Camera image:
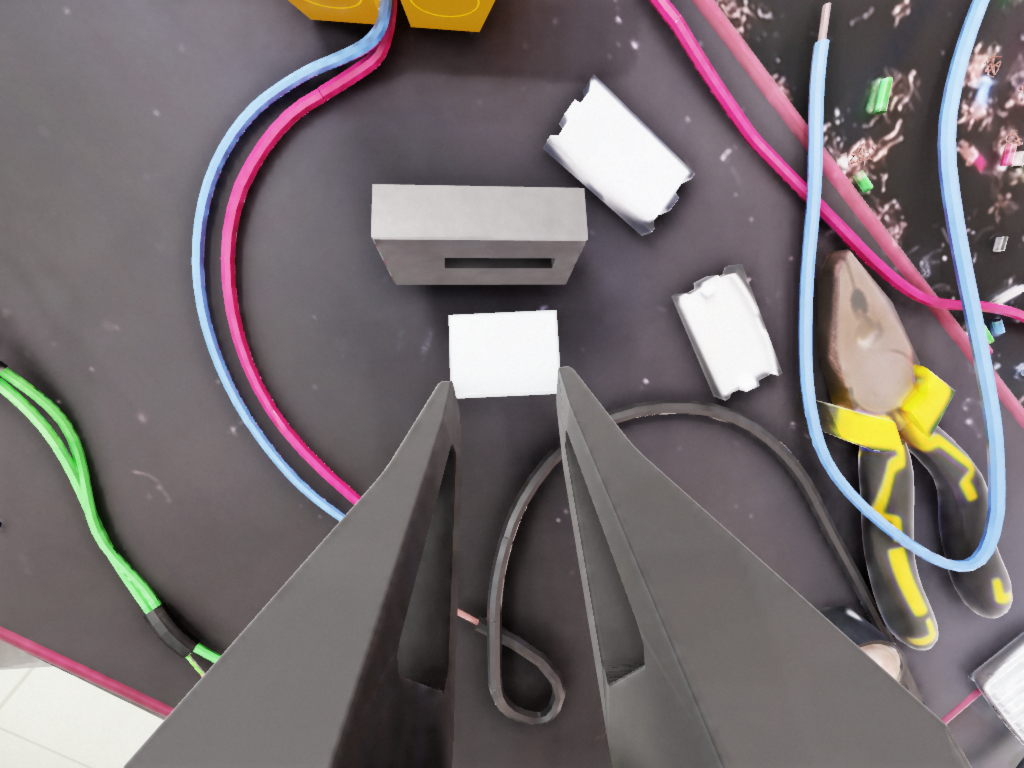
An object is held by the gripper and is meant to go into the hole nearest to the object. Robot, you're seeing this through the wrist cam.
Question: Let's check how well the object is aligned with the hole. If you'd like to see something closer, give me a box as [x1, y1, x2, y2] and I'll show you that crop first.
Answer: [330, 150, 590, 410]
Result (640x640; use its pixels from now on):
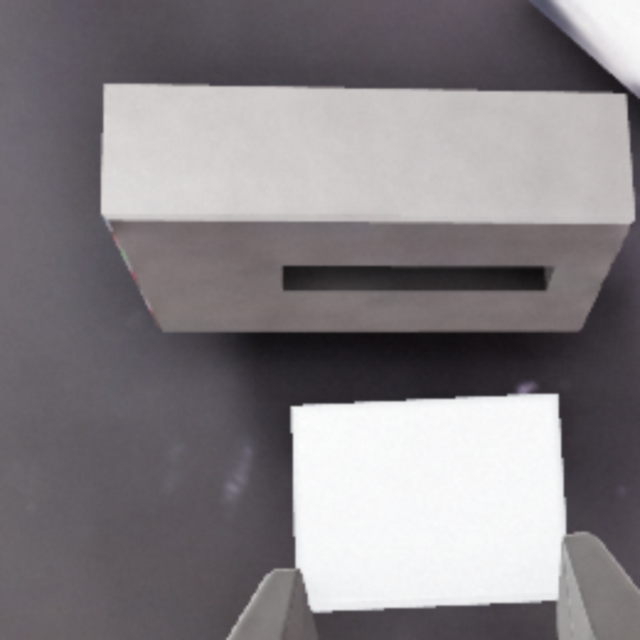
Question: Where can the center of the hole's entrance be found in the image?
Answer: [417, 278]
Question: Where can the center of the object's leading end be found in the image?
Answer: [425, 403]
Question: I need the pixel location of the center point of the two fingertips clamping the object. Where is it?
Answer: [433, 592]
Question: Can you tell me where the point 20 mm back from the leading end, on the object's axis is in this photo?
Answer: [433, 593]
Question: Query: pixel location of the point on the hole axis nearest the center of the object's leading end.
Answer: [421, 425]
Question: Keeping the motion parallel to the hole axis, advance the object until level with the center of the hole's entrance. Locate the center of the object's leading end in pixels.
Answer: [419, 249]
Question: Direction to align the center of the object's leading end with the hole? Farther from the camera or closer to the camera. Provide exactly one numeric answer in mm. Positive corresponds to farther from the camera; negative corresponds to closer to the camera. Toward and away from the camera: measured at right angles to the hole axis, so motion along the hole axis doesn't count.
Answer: 7
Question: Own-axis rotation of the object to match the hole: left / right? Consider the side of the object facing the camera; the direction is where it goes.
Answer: right
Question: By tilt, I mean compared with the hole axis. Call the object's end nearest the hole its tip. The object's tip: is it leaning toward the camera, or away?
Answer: toward
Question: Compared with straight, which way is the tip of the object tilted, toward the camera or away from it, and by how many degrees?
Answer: Toward the camera, 2.1°
